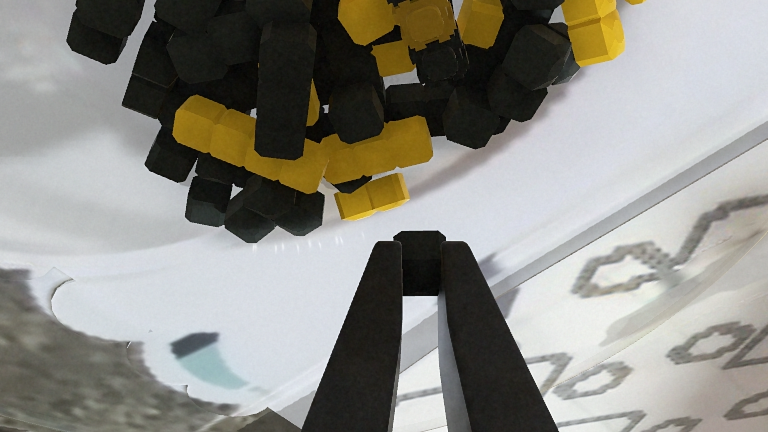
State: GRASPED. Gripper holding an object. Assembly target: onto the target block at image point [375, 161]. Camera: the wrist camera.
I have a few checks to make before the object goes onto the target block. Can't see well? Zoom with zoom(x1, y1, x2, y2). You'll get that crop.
zoom(240, 0, 580, 340)
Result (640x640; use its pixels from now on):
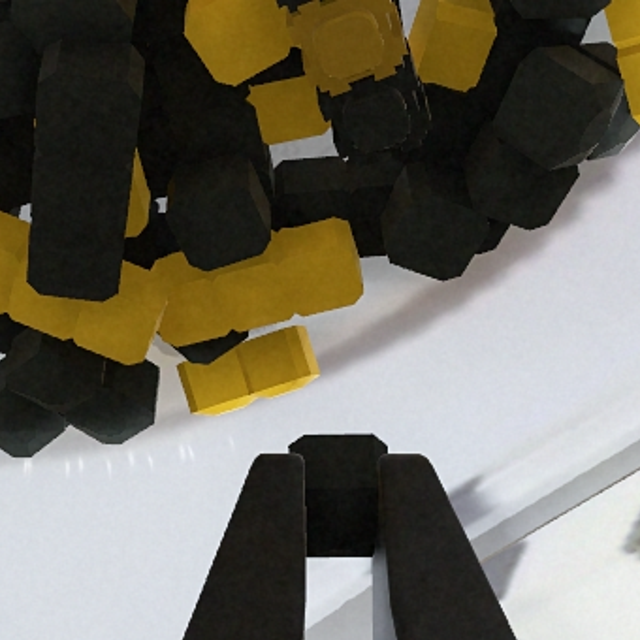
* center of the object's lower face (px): (337, 469)
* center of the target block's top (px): (255, 303)
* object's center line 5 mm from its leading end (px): (339, 511)
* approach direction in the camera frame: [-0.02, -0.66, 0.75]
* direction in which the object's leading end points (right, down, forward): [0.00, -0.67, 0.74]
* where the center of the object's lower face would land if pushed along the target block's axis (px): (323, 314)

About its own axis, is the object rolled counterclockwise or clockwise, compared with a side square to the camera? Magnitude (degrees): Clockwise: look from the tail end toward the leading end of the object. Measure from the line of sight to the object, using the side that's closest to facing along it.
clockwise, 3°

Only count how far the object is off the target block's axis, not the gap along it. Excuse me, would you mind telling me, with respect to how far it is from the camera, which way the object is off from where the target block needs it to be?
Too far from the camera

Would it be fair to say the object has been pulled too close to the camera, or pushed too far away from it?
pushed

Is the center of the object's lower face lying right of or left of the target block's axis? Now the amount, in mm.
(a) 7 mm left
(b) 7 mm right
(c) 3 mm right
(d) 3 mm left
b

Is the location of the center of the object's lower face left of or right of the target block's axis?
right
